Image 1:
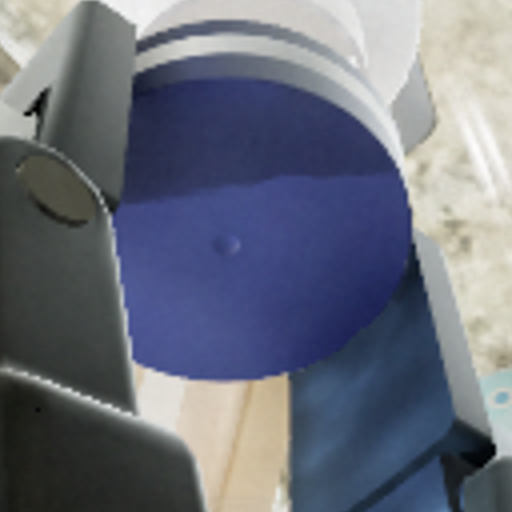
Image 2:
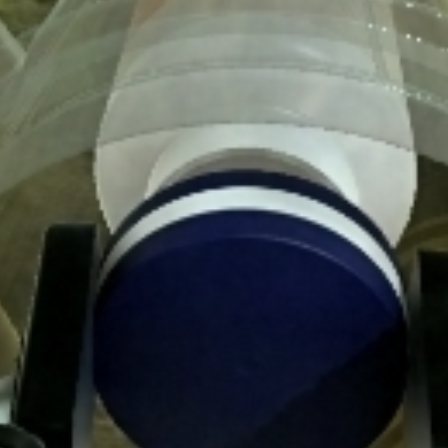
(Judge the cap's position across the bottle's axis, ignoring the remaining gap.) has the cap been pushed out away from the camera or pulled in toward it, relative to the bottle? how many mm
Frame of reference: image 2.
pulled in toward the camera, 2.2 mm

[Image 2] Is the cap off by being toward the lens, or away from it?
Toward the lens, 2.2 mm.

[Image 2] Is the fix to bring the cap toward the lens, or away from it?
Away from the lens, 2.2 mm.

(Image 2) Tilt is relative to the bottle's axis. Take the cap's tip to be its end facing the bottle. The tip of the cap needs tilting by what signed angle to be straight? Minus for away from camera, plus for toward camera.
-5°
